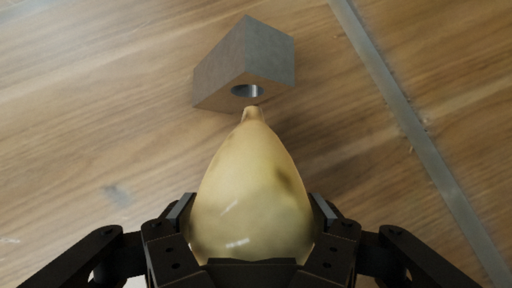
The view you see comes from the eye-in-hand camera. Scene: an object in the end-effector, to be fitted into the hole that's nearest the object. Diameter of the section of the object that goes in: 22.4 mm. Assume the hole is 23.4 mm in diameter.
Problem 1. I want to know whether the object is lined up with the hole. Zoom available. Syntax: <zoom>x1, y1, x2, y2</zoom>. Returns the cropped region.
<zoom>150, 70, 340, 260</zoom>
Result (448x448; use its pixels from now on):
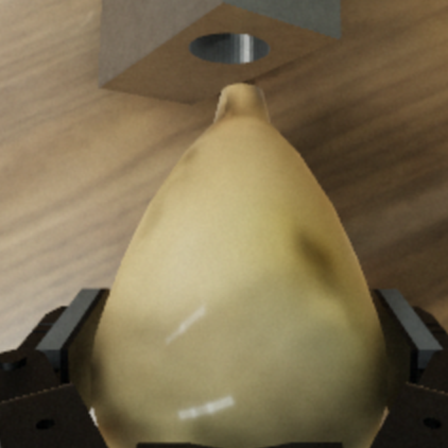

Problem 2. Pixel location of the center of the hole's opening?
(229, 49)

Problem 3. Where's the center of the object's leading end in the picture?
(242, 90)

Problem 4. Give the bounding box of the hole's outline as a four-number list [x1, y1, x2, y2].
[188, 33, 270, 63]

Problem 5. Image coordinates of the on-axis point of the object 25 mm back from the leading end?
(241, 174)

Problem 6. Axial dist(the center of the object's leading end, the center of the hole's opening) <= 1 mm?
no

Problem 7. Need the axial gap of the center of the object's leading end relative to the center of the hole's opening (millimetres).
12.2

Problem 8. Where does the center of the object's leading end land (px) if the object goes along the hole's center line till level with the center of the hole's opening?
(242, 49)

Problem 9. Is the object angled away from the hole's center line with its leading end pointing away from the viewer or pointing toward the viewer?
away

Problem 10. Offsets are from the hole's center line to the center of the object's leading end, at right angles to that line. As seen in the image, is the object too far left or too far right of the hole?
Too far right

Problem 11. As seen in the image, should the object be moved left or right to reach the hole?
Left

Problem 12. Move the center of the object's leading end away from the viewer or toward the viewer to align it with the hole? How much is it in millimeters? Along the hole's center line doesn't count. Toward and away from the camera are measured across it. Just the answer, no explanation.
0.1 mm away

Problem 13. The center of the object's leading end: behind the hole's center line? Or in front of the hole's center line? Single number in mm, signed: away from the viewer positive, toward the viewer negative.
-0.1

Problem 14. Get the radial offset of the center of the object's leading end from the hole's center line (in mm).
3.9
